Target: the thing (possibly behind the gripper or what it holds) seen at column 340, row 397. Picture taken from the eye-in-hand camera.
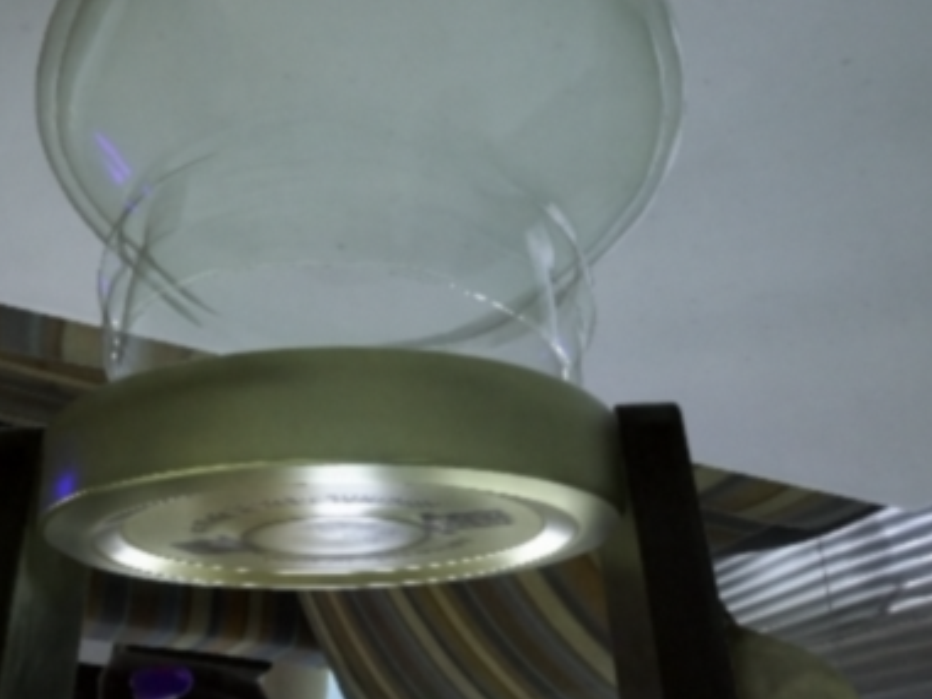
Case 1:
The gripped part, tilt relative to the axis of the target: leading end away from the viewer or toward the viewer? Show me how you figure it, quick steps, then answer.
If it were straight, the gripped part would be seen about 66° from end-on
It's seen about 73° from end-on
Its rear end leans 73 - 66 = 7° away from the viewer, so its leading end points toward the viewer
Answer: toward
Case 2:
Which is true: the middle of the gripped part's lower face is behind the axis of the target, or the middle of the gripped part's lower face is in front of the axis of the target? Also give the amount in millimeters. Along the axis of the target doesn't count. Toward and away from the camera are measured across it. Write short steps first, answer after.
Leading end at x=333, y=453, target at x=340, y=397
Gap along the axis ≈ 6.2 mm
Pushed straight on, it lands at x=337, y=407
Its miss has a component of 10.0 px away from the viewer
Scale that way ≈ 3.81 px/mm
Offset = 10.0 / 3.81 = 2.6 mm
Answer: 2.6 mm behind
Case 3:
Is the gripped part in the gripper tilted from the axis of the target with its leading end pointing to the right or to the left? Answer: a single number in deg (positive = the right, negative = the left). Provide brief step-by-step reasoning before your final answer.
Leading end at x=333, y=453
10 mm back along its center line: x=334, y=537
If it were straight, that would be at x=327, y=533
The difference has a component of 7.9 px to the right
At about 8.76 px/mm, that's 7.9 / 8.76 = 0.9 mm
Its rear end leans asin(0.9 / 10) = 5° that way, so its leading end points to the left
Answer: -5
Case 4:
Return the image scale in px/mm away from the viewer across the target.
3.9
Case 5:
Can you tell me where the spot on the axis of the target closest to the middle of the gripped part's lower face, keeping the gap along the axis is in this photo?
x=336, y=444
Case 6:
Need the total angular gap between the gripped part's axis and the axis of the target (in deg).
9
